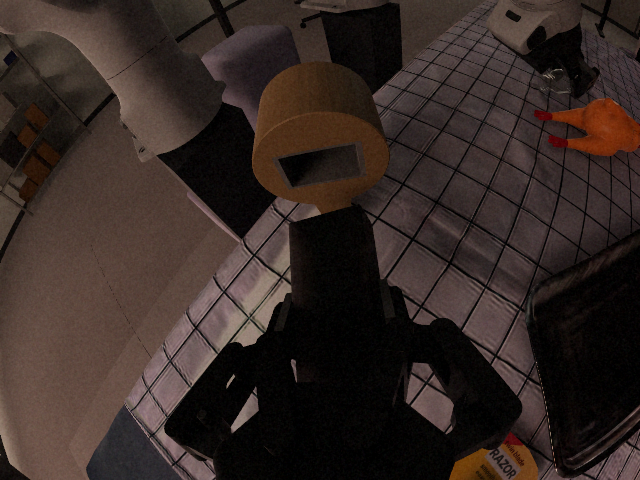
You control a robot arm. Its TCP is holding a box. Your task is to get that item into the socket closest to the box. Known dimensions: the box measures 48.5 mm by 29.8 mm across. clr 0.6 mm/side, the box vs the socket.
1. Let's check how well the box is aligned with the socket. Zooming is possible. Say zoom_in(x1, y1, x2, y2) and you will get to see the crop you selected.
zoom_in(200, 90, 560, 450)
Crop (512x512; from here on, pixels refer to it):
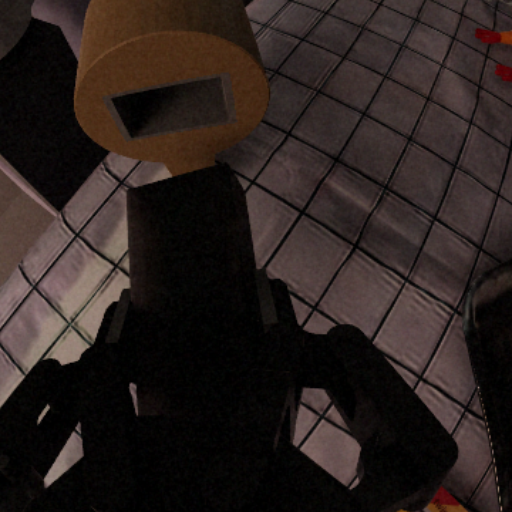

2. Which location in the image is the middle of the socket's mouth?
(172, 109)

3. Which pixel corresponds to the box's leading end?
(186, 189)

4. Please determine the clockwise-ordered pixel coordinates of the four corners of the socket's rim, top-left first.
(110, 98), (222, 76), (229, 121), (130, 138)

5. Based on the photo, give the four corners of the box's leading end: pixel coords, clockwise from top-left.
(125, 188), (228, 159), (244, 190), (153, 213)

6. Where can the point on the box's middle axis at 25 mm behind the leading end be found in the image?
(192, 239)

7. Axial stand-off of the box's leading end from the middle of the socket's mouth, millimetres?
30.8 mm

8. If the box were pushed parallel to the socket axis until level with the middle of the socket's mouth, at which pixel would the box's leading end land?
(181, 136)

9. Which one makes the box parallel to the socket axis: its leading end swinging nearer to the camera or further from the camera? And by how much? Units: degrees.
0°

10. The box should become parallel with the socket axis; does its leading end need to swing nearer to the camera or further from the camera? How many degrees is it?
0°

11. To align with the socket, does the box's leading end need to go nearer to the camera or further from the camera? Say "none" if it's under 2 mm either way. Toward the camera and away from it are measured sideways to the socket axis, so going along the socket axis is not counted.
nearer

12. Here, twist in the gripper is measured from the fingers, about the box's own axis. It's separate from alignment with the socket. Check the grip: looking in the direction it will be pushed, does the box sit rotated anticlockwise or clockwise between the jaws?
It sits rotated anticlockwise between the jaws.

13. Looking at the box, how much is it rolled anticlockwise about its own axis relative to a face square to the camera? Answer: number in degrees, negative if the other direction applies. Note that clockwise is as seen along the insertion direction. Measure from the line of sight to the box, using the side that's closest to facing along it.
18

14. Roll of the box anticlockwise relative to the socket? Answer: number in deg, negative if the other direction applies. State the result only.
11

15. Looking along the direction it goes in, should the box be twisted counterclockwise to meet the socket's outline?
No.
